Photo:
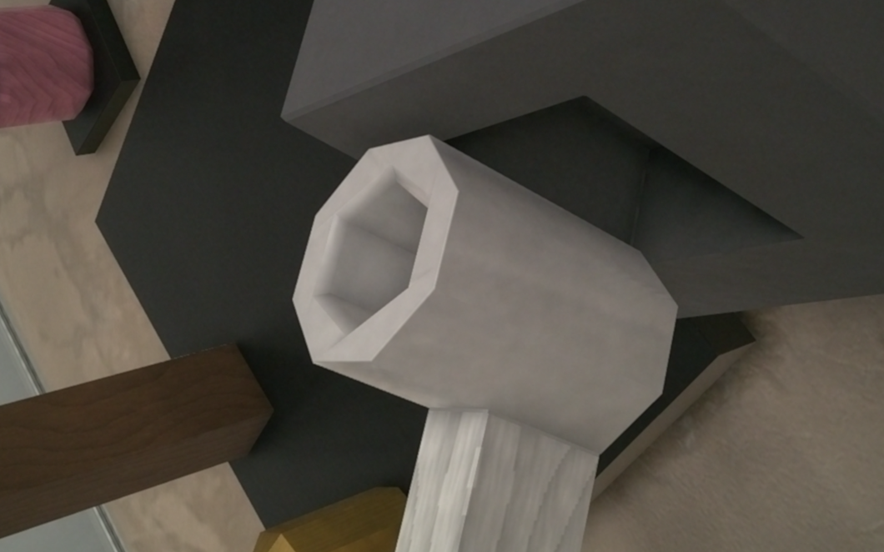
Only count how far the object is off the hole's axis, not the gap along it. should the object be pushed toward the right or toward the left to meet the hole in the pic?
toward the right

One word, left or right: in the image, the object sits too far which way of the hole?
left

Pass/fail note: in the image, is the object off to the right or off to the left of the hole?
Off to the left

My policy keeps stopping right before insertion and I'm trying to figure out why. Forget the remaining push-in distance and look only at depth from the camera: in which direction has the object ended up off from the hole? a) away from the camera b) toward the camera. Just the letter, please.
b

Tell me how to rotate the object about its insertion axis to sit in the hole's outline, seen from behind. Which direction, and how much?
Counterclockwise, 2 degrees

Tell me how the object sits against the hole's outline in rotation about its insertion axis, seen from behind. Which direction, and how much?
Clockwise, 2 degrees

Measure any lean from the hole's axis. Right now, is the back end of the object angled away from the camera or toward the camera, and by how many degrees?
Away from the camera, 3 degrees
